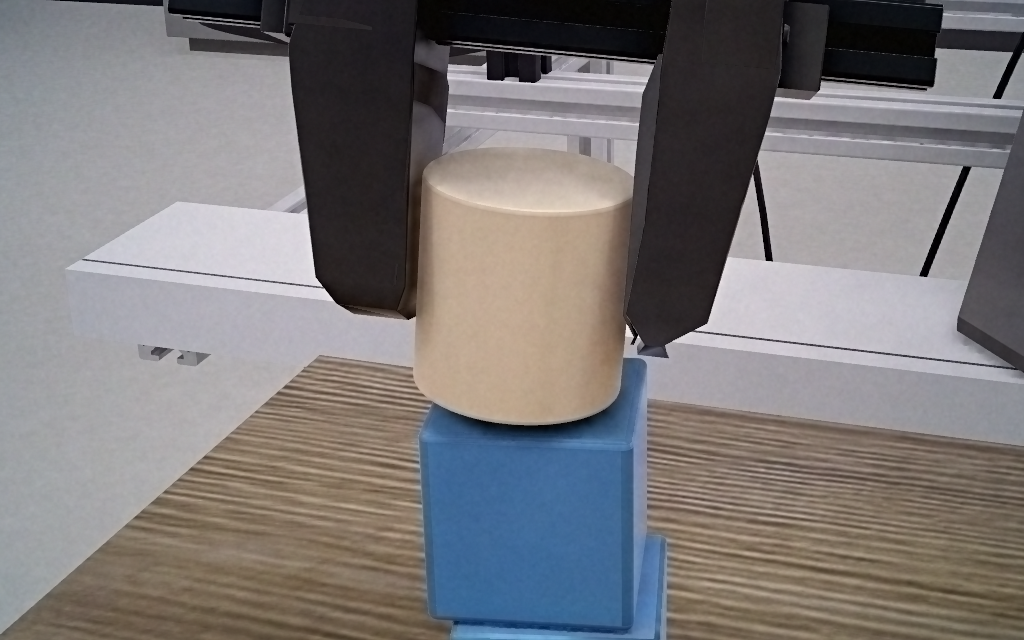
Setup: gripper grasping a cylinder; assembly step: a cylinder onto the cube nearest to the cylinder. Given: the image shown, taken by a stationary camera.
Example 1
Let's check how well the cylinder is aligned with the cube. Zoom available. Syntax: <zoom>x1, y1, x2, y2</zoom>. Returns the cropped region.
<zoom>220, 110, 650, 540</zoom>
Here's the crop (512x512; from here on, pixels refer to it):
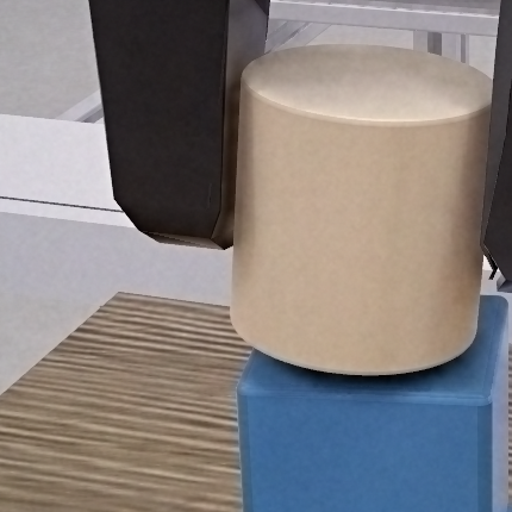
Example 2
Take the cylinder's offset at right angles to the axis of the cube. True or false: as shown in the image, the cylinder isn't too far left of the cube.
False
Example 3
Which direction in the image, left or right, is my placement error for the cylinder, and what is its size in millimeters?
Left, 3 mm
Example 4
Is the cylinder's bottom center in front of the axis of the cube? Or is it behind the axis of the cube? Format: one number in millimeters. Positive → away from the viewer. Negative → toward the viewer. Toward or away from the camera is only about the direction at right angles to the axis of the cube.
-3
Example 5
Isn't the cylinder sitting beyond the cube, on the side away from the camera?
No
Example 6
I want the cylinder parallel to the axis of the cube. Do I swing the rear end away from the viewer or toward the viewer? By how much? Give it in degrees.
1° toward
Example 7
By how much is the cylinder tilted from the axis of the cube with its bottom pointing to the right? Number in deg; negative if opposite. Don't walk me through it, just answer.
-5
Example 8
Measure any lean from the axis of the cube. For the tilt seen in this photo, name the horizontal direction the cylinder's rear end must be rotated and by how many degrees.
Left, 5°
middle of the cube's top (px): [377, 337]
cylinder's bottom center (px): [353, 323]
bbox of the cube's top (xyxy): [230, 284, 511, 397]
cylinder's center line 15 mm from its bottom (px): [361, 203]
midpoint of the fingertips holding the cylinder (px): [354, 259]
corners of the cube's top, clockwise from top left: [276, 284], [511, 292], [492, 397], [230, 386]
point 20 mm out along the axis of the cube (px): [373, 179]
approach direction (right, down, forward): [0.03, 0.92, 0.39]
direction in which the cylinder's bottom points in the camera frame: [-0.06, 0.93, 0.37]
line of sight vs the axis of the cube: 65°
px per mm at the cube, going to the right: 8.4
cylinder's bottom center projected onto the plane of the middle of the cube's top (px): [353, 347]
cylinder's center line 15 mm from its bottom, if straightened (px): [349, 204]
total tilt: 5°
